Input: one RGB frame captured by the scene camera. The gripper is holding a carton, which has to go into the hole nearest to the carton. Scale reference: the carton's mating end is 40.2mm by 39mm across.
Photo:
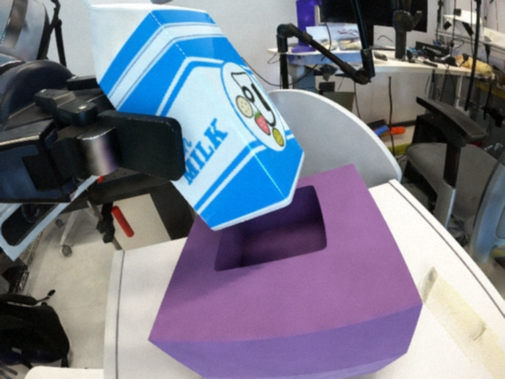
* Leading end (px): (262, 192)
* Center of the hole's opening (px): (269, 223)
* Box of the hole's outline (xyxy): [211, 183, 330, 272]
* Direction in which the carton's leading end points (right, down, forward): [0.56, 0.76, 0.33]
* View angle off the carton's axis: 69°
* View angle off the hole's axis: 54°
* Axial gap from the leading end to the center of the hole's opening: 11.0 mm
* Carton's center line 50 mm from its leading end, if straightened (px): (213, 80)
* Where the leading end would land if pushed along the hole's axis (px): (270, 212)
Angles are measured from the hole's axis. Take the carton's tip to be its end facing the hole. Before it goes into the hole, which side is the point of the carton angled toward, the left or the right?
It's angled toward the right.
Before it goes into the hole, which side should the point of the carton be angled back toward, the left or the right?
It should be angled back toward the left.
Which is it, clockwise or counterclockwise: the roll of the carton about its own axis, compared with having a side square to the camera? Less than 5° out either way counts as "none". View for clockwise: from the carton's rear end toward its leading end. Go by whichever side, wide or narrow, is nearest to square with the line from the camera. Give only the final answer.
Clockwise
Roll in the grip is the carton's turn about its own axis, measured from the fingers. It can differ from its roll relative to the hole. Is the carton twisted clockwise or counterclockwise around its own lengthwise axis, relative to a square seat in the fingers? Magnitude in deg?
0°
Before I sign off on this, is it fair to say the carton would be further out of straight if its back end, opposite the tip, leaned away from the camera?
Yes
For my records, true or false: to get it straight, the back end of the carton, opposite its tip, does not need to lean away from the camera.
True
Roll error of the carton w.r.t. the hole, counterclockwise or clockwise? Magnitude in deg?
Clockwise, 13°
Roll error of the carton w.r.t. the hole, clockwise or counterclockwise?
Clockwise
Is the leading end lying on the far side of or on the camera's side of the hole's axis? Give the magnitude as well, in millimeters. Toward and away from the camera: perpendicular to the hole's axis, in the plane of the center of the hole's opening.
Far side, 7.5 mm
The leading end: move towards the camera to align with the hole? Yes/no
Yes
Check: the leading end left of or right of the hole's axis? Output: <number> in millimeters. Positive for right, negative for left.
2.5
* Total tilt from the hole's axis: 14°
